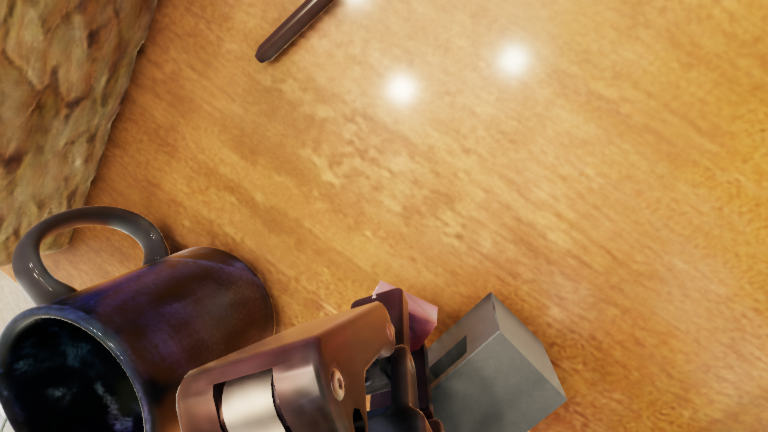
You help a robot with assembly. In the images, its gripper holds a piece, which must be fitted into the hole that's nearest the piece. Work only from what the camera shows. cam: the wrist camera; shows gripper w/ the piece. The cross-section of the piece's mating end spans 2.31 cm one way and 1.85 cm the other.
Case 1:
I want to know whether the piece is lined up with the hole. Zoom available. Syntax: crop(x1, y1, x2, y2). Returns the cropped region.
crop(370, 300, 500, 430)
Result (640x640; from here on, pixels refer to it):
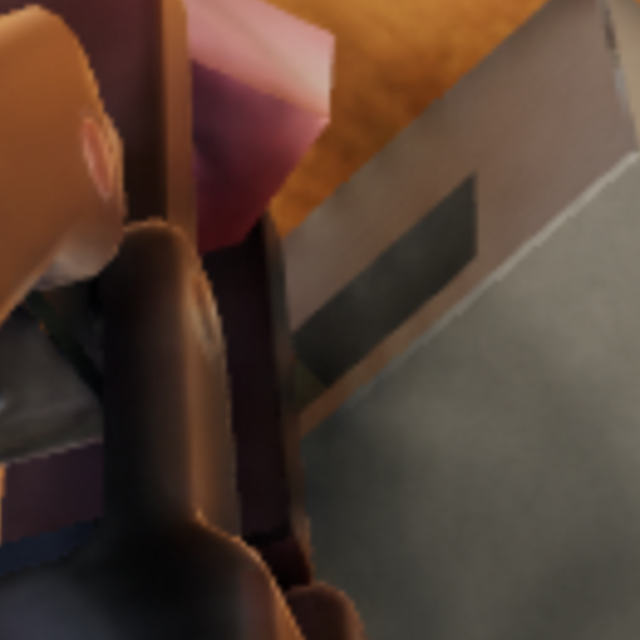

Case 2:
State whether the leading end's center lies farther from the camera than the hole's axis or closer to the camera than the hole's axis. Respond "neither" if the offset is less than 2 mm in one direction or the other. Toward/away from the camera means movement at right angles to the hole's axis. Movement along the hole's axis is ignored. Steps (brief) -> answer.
Leading end at [255, 181], hole at [372, 303]
Gap along the axis ≈ 14.9 mm
Pushed straight in, it lands at [381, 310]
Its miss has a component of 11.2 px closer to the camera
Scale that way ≈ 3.29 px/mm
Offset = 11.2 / 3.29 = 3.4 mm
Final answer: closer

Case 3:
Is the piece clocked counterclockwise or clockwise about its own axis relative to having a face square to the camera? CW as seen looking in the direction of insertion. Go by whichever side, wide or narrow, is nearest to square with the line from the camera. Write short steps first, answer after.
Across its leading end, its midline runs from [181, 284] to [331, 75]
Square to the camera, that would run from [183, 303] to [326, 62]
So it's rolled about 23° clockwise
Final answer: clockwise

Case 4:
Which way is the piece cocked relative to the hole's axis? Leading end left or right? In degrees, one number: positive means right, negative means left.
13

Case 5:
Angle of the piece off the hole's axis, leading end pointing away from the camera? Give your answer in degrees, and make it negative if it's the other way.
0

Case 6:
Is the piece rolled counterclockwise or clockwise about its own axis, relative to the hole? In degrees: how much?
clockwise, 2°

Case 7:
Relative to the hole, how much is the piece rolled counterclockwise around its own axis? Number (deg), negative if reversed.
-2
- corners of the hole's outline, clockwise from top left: [281, 341], [475, 170], [476, 259], [262, 447]
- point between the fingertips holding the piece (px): [98, 122]
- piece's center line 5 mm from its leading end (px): [205, 149]
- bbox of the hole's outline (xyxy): [262, 170, 476, 447]
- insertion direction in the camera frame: [0.70, 0.71, -0.05]
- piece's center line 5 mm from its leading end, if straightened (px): [213, 138]
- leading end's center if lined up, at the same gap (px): [249, 176]
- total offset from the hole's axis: 3.4 mm
